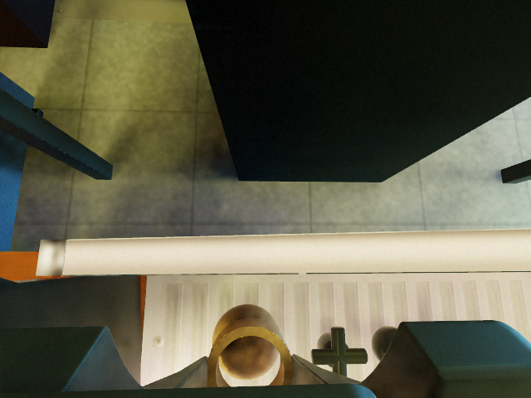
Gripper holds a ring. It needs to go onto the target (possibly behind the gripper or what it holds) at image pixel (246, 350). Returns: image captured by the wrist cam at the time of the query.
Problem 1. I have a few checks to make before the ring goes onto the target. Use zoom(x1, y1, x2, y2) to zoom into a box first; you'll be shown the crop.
zoom(190, 258, 330, 398)
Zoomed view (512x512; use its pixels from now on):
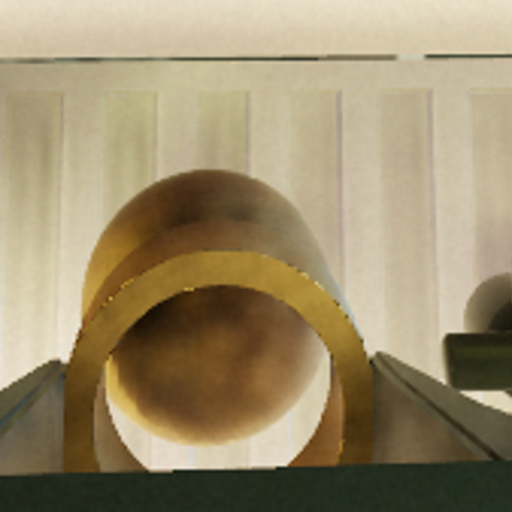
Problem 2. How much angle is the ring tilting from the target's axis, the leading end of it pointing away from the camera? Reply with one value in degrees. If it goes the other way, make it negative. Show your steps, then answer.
If it were straight, the ring would be seen about 17° from end-on
It's seen about 20° from end-on
Its back end leans 20 - 17 = 3° away from the camera, so its leading end points toward the camera
Answer: -3
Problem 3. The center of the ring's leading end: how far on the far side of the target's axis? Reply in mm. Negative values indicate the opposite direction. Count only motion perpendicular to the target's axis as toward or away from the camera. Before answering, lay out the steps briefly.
Leading end at (218, 370), target at (206, 338)
Gap along the axis ≈ 2.5 mm
Pushed straight on, it lands at (218, 364)
Its miss has a component of 25.9 px away from the camera
Scale that way ≈ 7.5 px/mm
Offset = 25.9 / 7.5 = 3.5 mm
Answer: 3.5
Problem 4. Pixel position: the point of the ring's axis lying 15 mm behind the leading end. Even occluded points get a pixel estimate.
(219, 416)
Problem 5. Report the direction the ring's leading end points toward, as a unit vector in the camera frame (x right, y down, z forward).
[-0.06, 0.14, 0.99]
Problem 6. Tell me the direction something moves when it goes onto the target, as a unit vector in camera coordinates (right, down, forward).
[-0.05, 0.20, 0.98]
